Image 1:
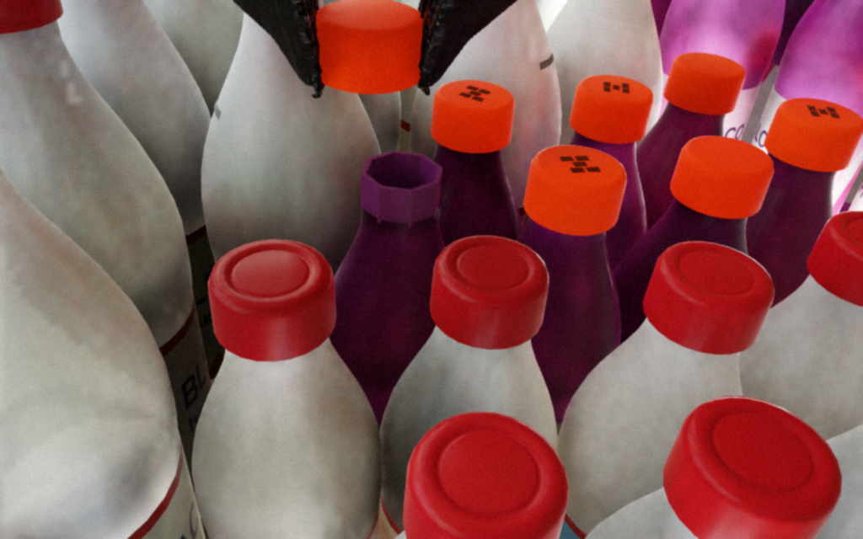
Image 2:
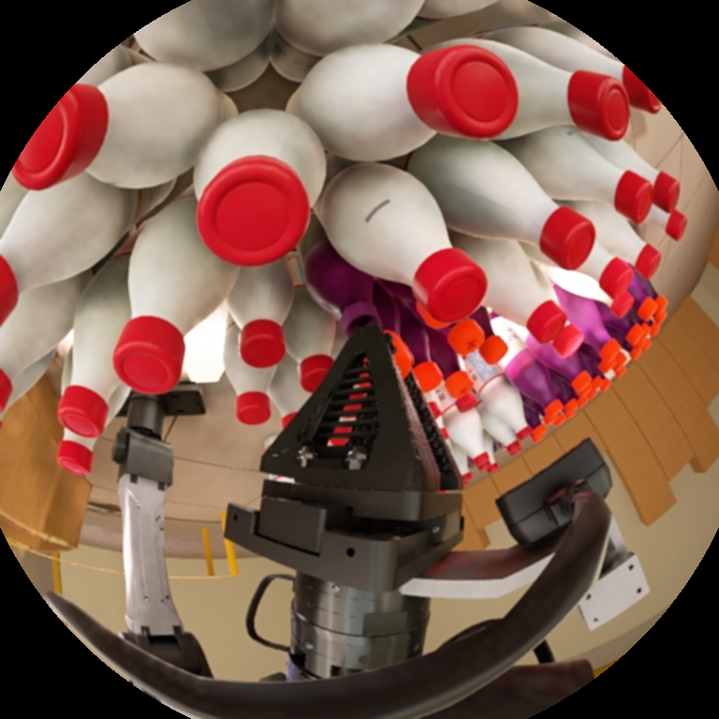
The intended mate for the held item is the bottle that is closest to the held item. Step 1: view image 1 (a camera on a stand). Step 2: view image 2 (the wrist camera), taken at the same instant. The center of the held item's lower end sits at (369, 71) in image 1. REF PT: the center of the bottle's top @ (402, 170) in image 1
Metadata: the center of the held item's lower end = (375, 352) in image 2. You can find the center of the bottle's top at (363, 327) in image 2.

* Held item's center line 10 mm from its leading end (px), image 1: (369, 35)
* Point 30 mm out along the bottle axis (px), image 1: (405, 74)
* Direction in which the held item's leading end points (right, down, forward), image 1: [-0.05, 0.79, 0.61]
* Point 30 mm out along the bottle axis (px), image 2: (380, 362)
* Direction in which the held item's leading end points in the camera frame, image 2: [-0.29, -0.72, 0.64]
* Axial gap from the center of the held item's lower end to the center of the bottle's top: 29.8 mm
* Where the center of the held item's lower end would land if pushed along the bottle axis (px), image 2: (358, 317)
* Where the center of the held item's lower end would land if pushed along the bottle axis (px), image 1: (369, 166)
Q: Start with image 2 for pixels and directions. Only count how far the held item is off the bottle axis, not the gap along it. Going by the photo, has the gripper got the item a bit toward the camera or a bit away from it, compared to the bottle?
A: A bit toward the camera, 10.0 mm.
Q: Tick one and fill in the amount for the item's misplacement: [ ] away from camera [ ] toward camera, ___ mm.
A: Toward camera, 10.0 mm
